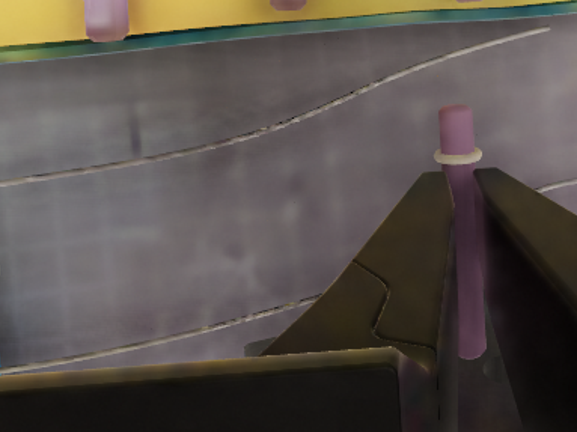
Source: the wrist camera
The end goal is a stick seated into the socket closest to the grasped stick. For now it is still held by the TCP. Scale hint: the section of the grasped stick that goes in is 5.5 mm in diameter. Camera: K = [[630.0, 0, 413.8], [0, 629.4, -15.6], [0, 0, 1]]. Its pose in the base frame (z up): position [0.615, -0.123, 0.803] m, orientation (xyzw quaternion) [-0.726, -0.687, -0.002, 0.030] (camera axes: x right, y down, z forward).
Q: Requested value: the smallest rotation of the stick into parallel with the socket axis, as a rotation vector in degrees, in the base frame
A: [0, -1, 0]
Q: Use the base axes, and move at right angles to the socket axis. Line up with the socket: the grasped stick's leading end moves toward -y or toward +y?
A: +y
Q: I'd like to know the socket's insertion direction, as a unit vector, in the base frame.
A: [1.00, 0.00, 0.00]
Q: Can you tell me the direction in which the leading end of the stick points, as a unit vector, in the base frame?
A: [1.00, 0.00, -0.01]
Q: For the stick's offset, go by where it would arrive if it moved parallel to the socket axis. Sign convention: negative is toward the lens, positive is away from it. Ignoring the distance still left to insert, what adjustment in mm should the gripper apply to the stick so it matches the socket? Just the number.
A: 2
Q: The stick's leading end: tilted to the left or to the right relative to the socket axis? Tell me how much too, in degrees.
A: 0°
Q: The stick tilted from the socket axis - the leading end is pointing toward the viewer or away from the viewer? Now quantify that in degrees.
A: 1° away
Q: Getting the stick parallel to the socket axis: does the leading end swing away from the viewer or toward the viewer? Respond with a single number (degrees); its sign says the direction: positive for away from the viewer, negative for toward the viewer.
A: -1
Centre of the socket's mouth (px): (508, 369)
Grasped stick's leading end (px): (469, 352)
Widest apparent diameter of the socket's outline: 52 px
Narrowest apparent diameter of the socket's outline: 29 px
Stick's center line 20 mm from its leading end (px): (462, 228)
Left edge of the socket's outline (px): (482, 369)
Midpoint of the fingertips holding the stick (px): (455, 201)
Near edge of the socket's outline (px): (510, 384)
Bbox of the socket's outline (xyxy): [482, 354, 534, 384]
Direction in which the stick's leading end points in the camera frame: [0.06, 1.00, -0.02]
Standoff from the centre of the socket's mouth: 0.004 m
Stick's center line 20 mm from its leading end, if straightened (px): (462, 227)
